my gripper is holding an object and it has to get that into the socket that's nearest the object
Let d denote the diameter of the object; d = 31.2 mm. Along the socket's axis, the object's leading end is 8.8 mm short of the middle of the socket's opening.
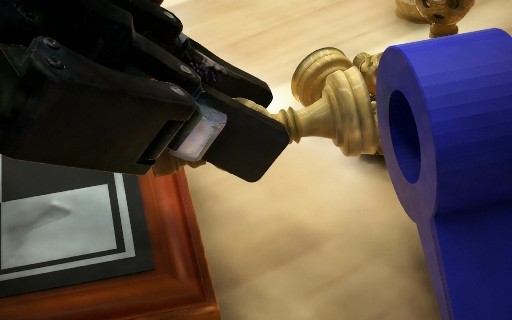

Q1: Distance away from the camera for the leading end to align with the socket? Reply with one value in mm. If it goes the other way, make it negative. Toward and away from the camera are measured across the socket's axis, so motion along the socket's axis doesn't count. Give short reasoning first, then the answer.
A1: Leading end at [363, 110], socket at [404, 136]
Gap along the axis ≈ 8.8 mm
Pushed straight in, it lands at [387, 105]
Its miss has a component of 10.4 px further from the camera
Scale that way ≈ 0.82 px/mm
Offset = 10.4 / 0.82 = 12.7 mm
=> -12.7

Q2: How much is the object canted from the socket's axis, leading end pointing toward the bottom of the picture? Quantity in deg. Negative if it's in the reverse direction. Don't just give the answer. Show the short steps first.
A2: Leading end at [363, 110]
50 mm back along its center line: [222, 142]
If it were straight, that would be at [221, 136]
The difference has a component of 5.9 px toward the bottom of the picture
At about 2.95 px/mm, that's 5.9 / 2.95 = 2.0 mm
Its tail end leans asin(2.0 / 50) = 2° that way, so its leading end points toward the top of the picture
=> -2

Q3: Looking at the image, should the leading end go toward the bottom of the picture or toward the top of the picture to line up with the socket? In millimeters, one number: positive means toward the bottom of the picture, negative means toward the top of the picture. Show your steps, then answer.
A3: Leading end at [363, 110], socket at [404, 136]
Gap along the axis ≈ 8.8 mm
Pushed straight in, it lands at [387, 105]
Its miss has a component of 33.6 px toward the top of the picture
Scale that way ≈ 2.94 px/mm
Offset = 33.6 / 2.94 = 11.4 mm
=> 11.4

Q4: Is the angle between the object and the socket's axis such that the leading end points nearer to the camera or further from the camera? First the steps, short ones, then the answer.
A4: If it were straight, the object would be seen about 75° from end-on
It's seen about 79° from end-on
Its tail end leans 79 - 75 = 4° further from the camera, so its leading end points nearer to the camera
=> Nearer

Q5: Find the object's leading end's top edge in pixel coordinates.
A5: [353, 65]

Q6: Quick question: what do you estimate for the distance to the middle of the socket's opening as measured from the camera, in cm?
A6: 36.8 cm
